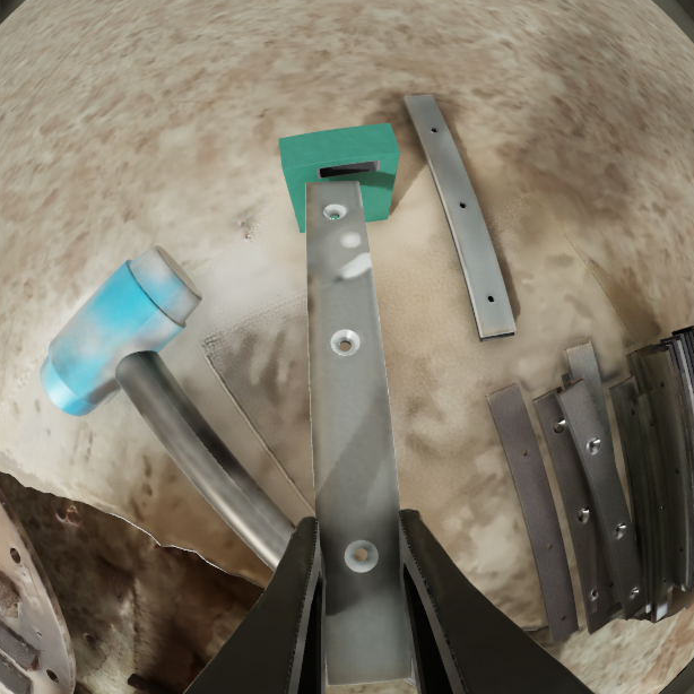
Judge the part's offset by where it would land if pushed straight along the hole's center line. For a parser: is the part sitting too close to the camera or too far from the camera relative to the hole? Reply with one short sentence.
It is too close to the camera.

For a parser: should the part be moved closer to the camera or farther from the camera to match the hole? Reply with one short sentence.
It should be moved farther from the camera.

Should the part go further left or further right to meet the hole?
right

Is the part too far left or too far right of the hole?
left

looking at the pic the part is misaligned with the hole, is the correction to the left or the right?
to the right

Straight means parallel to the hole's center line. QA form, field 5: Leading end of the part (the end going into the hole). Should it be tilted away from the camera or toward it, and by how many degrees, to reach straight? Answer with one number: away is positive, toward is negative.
-16.9°

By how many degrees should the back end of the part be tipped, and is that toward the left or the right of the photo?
3.6°, toward the right.

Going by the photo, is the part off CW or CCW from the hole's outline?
It's off 4.2° CW.

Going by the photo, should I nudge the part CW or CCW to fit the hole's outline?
Nudge it 4.2° CCW.
